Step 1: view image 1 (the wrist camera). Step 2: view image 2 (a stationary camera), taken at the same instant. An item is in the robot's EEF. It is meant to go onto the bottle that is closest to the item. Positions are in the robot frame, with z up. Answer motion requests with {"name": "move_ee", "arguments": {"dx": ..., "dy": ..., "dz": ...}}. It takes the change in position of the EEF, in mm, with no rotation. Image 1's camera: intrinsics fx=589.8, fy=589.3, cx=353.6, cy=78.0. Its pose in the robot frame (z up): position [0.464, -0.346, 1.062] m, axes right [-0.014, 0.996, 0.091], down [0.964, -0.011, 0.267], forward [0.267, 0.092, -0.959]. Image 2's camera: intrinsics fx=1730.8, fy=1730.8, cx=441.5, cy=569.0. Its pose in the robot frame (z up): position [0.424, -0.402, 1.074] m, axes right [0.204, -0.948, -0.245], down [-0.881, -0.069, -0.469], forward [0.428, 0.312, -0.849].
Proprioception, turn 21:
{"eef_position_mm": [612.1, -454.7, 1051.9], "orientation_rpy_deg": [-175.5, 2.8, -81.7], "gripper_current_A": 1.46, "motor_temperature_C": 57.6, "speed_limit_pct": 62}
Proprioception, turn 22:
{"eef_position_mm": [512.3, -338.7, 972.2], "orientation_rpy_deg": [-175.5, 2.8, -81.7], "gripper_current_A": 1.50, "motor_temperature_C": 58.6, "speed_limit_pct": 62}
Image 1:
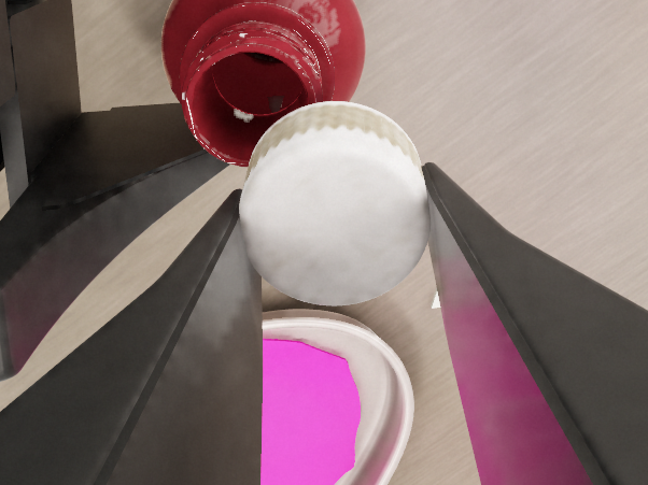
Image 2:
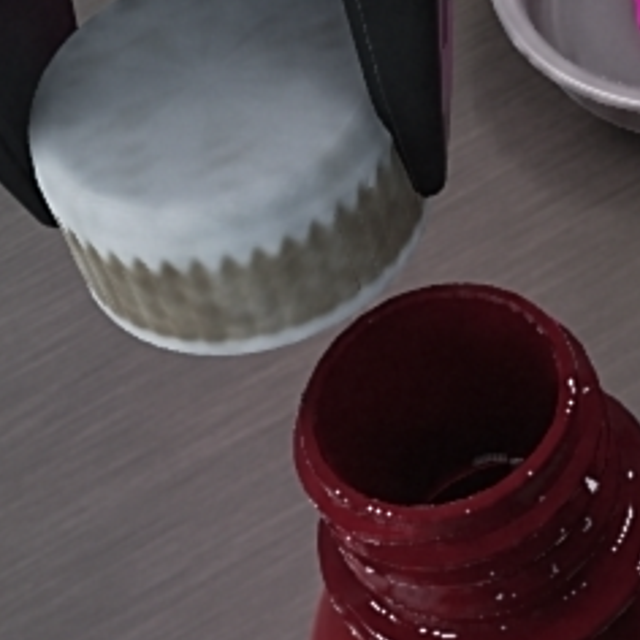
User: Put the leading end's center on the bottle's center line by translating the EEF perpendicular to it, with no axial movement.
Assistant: {"name": "move_ee", "arguments": {"dx": -9.7, "dy": -15.0, "dz": 0.0}}
